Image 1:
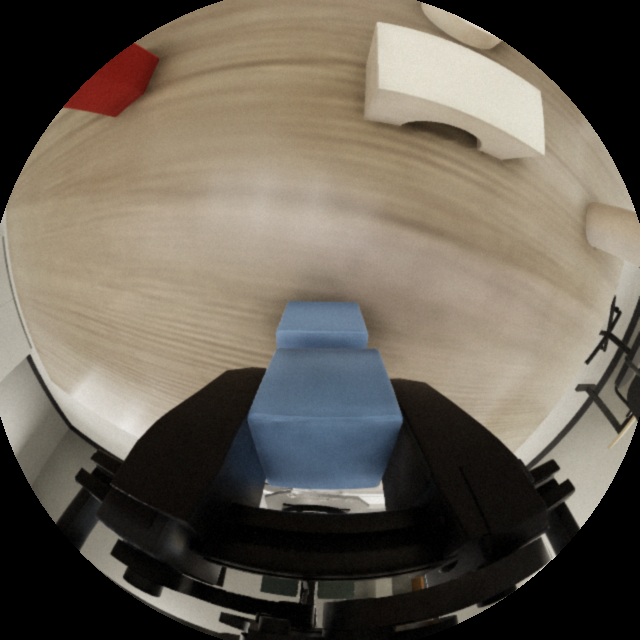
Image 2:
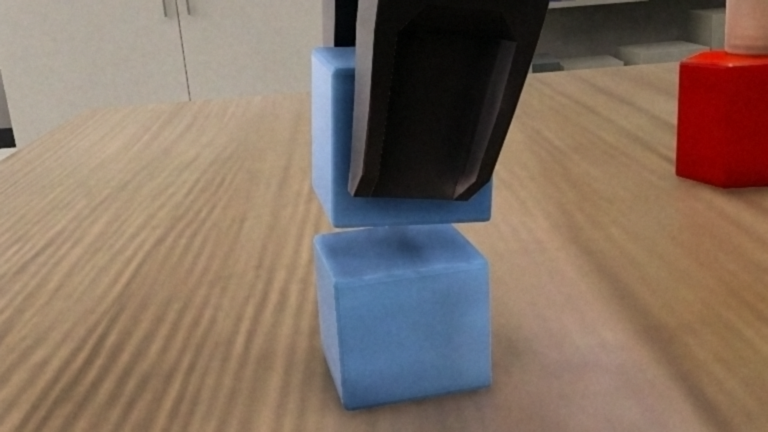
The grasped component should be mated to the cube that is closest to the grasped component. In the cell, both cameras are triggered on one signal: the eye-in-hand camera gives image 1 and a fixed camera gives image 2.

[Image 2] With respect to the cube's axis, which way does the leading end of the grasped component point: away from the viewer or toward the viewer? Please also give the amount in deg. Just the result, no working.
0°
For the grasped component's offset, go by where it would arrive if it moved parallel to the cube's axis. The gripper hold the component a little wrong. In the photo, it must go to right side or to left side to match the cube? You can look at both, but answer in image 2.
Left side
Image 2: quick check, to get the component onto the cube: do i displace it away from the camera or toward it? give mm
away from the camera, 2.0 mm
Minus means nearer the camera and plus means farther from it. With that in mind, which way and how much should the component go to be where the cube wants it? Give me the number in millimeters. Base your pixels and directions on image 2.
+2.0 mm
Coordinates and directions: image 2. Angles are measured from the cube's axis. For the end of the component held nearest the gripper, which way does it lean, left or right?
right
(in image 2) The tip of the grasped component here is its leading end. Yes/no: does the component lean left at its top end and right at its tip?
no
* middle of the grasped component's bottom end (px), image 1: [326, 388]
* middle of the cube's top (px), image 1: [320, 370]
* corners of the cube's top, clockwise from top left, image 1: [273, 331], [369, 334], [359, 399], [281, 397]
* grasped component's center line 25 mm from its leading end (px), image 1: [325, 455]
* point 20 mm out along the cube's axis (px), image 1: [318, 416]
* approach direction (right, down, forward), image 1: [0.04, -0.46, 0.89]
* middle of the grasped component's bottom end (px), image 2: [395, 202]
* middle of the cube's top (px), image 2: [395, 244]
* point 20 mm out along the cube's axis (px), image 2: [387, 143]
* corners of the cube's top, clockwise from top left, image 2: [312, 232], [447, 214], [490, 258], [332, 281]
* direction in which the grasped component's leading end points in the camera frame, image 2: [-0.02, 0.96, 0.28]
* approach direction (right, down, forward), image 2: [0.08, 0.95, 0.29]
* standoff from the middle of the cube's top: 9.0 mm
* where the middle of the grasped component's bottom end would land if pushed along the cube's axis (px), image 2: [399, 247]
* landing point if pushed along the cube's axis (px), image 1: [327, 369]
